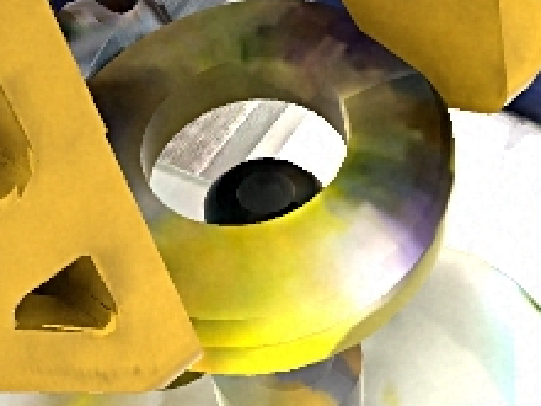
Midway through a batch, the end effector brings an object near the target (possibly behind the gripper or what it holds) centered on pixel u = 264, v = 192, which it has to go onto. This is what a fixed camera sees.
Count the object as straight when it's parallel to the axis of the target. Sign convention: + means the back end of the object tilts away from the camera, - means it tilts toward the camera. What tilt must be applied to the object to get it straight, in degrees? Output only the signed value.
+5.1
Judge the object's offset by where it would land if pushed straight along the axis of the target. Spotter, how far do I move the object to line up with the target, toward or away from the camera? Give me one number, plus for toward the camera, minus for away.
-3.3 mm
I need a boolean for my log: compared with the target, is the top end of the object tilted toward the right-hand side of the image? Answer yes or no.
no
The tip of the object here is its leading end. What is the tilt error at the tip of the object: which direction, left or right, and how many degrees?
Right, 2.8°
